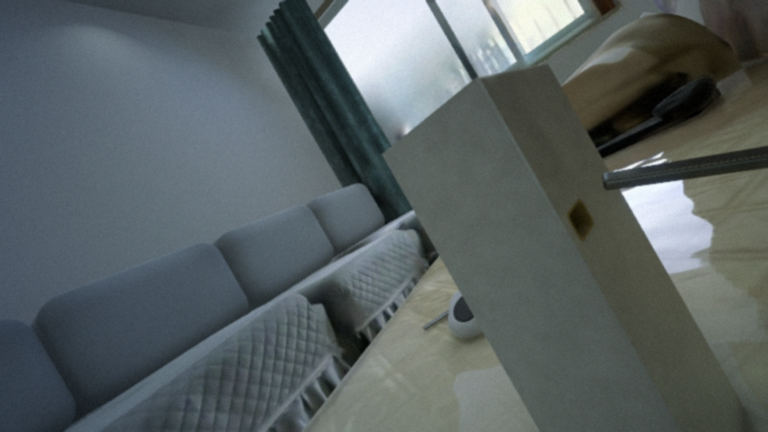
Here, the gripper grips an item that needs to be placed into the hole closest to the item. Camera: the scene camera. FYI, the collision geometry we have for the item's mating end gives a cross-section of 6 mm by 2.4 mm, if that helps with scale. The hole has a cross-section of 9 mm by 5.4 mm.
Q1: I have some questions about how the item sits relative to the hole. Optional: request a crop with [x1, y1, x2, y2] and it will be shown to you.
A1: [478, 30, 768, 320]
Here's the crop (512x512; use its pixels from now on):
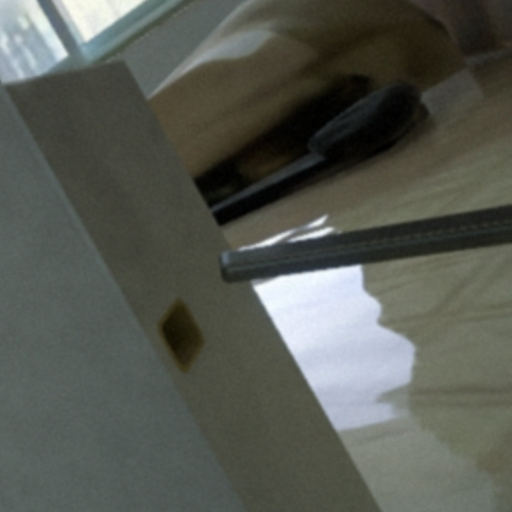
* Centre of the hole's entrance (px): [181, 334]
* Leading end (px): [220, 268]
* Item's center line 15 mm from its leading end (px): [394, 241]
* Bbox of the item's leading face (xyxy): [217, 253, 222, 284]
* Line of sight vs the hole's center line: 69.1 deg
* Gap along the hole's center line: 5.3 mm
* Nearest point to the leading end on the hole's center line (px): [230, 318]
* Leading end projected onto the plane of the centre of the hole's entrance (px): [174, 286]
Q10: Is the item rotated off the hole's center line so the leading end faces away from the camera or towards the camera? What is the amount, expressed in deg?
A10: 17.2 deg towards
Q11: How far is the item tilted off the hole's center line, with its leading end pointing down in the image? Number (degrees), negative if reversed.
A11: -13.8
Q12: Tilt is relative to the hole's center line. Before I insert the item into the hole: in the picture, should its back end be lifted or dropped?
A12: Lifted
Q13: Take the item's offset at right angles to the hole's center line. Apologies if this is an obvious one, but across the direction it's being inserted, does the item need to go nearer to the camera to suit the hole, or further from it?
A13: nearer
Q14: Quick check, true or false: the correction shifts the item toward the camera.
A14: True
